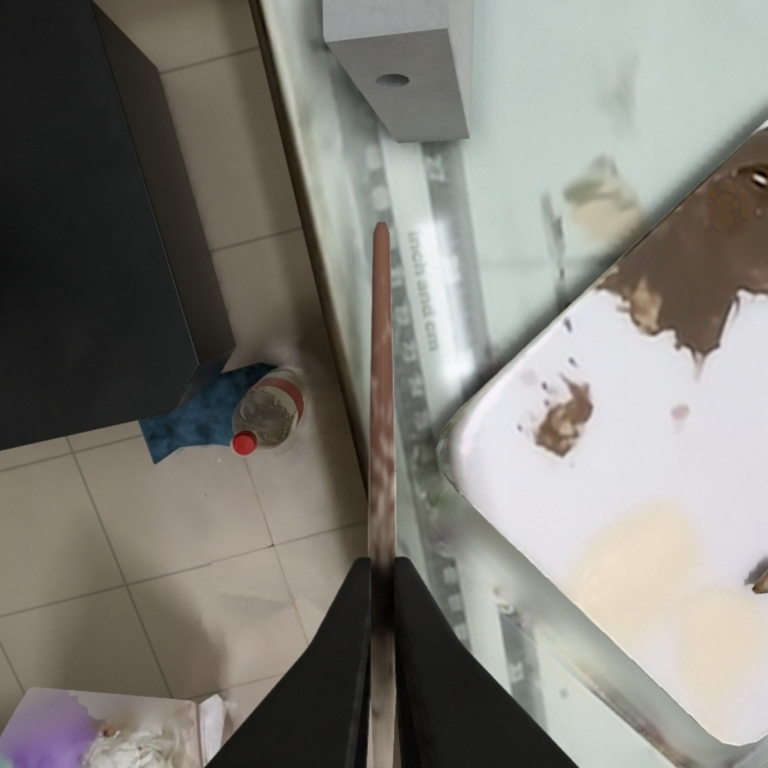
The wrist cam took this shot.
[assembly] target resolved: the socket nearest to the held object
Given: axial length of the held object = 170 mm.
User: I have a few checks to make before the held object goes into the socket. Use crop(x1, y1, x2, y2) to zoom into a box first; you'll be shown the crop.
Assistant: crop(210, 50, 590, 430)
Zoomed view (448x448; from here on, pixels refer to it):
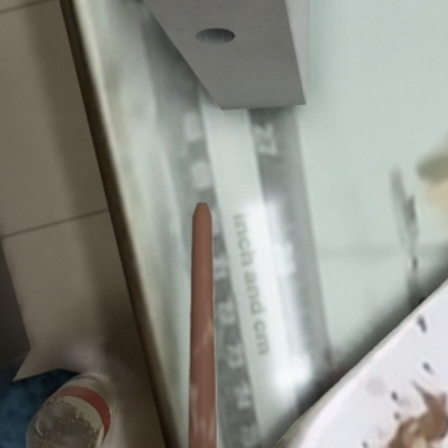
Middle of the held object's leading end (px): (202,203)
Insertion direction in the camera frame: [0.00, -0.98, -0.20]
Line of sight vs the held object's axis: 82°
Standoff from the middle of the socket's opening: 23 mm
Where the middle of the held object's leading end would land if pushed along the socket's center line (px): (201,40)
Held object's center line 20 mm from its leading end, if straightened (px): (202,329)
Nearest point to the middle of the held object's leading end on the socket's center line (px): (215,201)

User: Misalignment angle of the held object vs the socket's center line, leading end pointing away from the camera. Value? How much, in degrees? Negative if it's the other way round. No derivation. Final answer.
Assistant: 1

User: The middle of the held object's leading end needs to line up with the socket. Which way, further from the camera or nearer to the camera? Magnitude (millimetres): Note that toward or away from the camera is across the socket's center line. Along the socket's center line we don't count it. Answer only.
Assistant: Nearer, 2 mm

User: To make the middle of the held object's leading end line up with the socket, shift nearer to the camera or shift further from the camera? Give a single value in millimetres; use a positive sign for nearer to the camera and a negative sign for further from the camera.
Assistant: 2

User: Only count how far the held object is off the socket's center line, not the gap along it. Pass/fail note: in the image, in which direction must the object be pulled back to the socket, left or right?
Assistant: Right

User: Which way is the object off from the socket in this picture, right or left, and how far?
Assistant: Left, 2 mm
